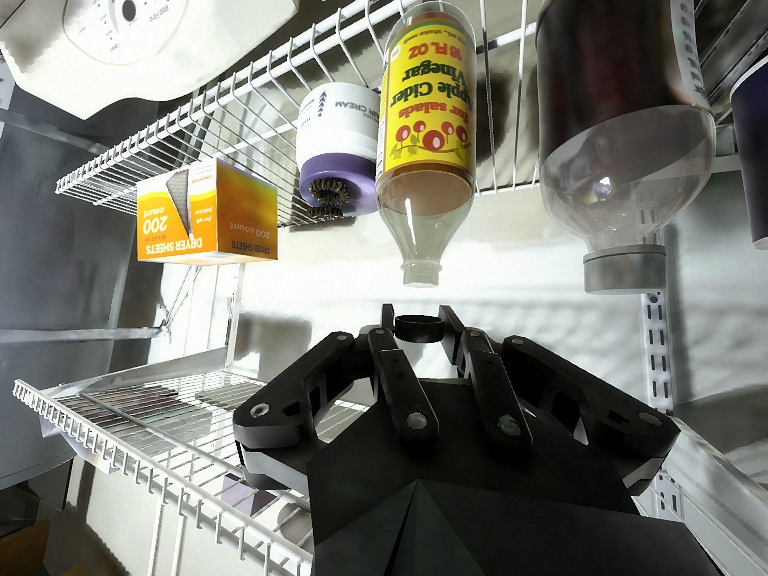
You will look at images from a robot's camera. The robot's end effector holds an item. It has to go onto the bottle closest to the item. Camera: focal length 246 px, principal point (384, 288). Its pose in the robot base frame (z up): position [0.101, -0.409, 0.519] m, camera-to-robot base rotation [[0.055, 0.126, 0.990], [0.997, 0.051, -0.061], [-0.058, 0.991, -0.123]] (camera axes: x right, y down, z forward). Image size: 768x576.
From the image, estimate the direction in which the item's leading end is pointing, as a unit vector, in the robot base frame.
[-0.18, -0.02, -0.98]
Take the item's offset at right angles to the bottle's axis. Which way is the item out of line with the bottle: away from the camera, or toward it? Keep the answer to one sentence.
It is out of line toward the camera.
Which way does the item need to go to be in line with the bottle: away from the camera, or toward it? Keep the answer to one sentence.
It needs to go away from the camera.
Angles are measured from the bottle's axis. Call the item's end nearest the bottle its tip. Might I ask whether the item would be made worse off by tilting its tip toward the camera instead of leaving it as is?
Yes
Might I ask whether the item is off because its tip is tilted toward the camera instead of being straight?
Yes
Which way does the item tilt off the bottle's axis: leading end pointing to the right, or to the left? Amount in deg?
0°
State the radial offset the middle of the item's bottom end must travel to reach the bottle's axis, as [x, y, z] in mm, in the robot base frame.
[16.4, 1.3, 0.0]
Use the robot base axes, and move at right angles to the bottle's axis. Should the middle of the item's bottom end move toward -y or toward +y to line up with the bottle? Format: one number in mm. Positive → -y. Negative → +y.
-1
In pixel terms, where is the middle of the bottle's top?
(420, 286)
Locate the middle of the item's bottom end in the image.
(419, 318)
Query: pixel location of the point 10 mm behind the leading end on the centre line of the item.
(418, 334)
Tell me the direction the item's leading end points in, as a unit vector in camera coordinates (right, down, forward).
[0.03, -1.00, -0.05]
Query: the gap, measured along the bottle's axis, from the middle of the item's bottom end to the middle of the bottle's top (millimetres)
22 mm
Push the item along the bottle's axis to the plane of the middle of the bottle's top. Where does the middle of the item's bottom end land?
(420, 282)
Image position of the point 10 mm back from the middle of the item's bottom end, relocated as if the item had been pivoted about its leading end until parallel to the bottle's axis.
(418, 335)
